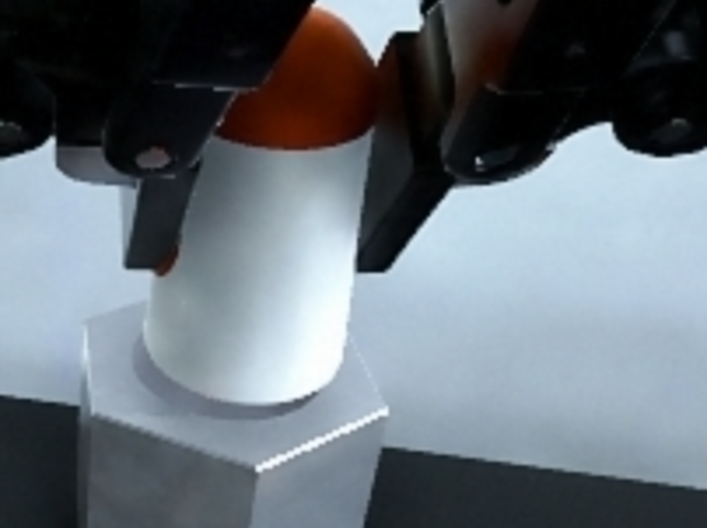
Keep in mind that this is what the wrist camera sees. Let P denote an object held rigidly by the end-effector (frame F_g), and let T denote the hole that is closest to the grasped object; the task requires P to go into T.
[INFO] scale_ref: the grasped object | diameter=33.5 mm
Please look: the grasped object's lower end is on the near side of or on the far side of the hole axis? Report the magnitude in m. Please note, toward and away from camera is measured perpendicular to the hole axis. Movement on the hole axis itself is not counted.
0.0059 m to the near side
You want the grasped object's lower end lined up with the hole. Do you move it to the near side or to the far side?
Far side
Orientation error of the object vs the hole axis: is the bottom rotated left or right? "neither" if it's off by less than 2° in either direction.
neither
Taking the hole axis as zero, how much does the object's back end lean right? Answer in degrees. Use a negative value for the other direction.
1
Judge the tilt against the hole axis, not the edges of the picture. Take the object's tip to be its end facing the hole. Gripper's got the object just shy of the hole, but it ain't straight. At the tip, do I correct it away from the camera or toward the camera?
Toward
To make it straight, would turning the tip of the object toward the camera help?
Yes
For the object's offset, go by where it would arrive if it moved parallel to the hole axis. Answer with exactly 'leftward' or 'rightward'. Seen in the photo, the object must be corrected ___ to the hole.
leftward
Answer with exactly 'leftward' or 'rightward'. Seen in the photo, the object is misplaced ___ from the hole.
rightward
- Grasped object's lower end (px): (241, 342)
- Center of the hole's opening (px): (226, 361)
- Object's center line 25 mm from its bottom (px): (258, 218)
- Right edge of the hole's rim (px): (324, 374)
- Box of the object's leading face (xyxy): [143, 286, 340, 407]
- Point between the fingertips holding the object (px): (248, 218)
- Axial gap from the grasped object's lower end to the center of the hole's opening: 0.0083 m
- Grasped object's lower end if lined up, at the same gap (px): (231, 322)
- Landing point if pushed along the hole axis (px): (236, 381)
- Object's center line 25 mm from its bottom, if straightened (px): (257, 212)
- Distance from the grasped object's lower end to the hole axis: 0.0063 m
